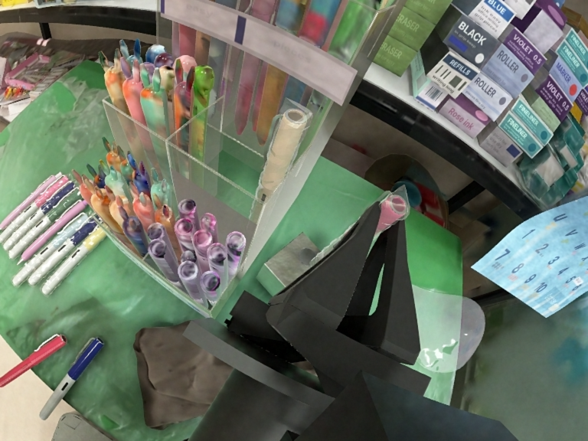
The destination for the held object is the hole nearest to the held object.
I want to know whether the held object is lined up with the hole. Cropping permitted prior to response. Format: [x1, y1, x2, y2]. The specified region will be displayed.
[260, 220, 360, 320]
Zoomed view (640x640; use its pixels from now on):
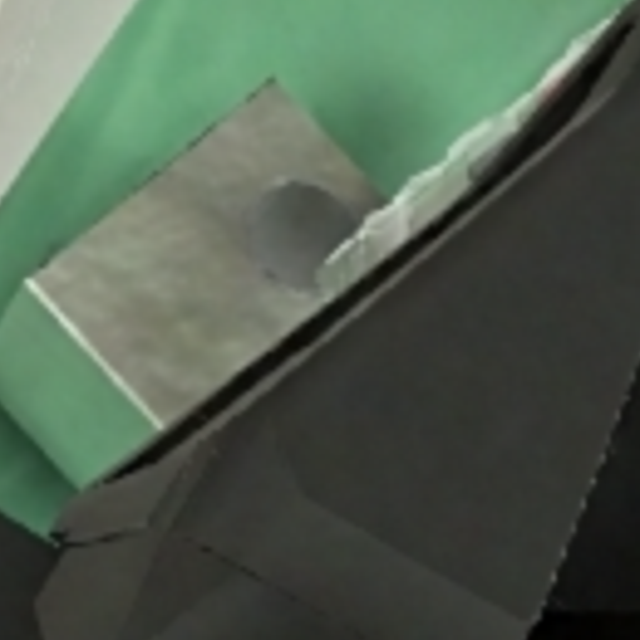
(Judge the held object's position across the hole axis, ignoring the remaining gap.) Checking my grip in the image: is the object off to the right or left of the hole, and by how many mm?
Right, 9.6 mm
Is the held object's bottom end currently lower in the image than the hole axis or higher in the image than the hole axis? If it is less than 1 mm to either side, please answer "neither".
Lower
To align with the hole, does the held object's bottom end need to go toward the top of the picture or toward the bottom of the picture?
Up
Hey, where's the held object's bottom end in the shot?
(367, 288)
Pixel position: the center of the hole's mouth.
(304, 236)
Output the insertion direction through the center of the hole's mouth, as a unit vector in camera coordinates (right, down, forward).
[-0.27, 0.43, 0.86]
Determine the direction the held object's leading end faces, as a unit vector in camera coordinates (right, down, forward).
[-0.22, 0.37, 0.90]
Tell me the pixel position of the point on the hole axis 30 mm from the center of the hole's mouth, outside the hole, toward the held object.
(373, 167)
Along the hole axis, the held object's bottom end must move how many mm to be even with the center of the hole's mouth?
0.8 mm
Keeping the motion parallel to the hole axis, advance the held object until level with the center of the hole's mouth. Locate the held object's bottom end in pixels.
(365, 289)
